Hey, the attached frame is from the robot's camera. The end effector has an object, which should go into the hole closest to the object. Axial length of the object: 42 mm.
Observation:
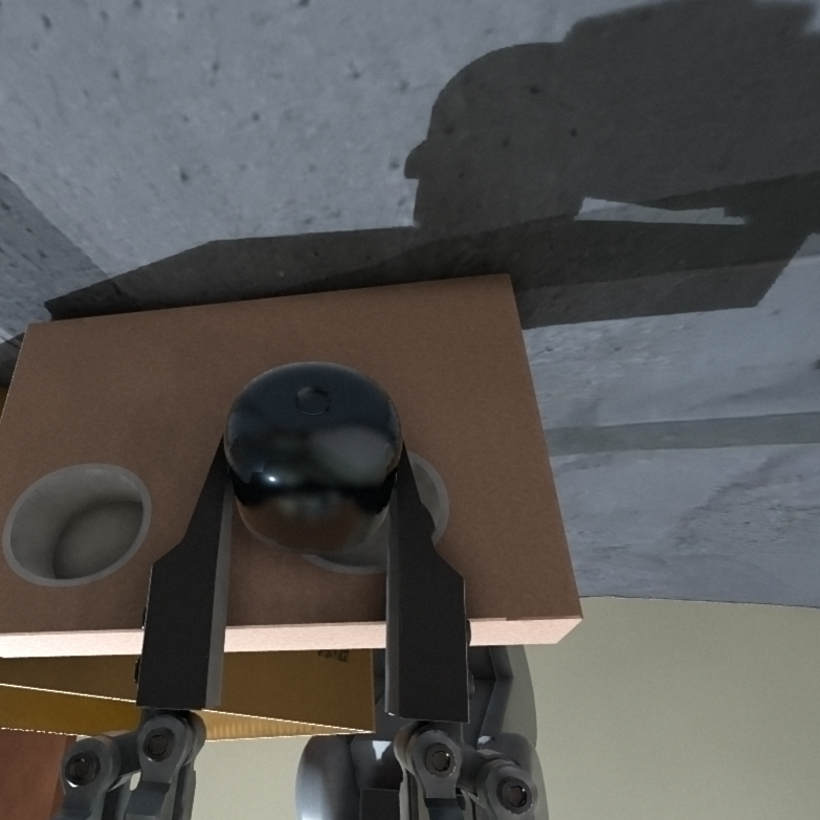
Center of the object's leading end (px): (312, 494)
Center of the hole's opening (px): (363, 505)
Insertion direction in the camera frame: [0.15, 0.47, 0.87]
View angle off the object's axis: 24.9°
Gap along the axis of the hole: 8 mm
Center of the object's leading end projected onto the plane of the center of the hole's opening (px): (317, 506)
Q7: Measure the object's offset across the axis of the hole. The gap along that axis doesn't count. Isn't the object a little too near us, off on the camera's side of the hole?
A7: No
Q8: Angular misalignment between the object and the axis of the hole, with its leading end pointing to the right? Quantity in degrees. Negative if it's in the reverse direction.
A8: -8.1
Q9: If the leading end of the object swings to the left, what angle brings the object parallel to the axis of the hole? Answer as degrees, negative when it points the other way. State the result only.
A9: -8.1
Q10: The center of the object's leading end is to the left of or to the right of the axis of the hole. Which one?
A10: Left
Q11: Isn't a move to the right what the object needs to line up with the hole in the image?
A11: Yes
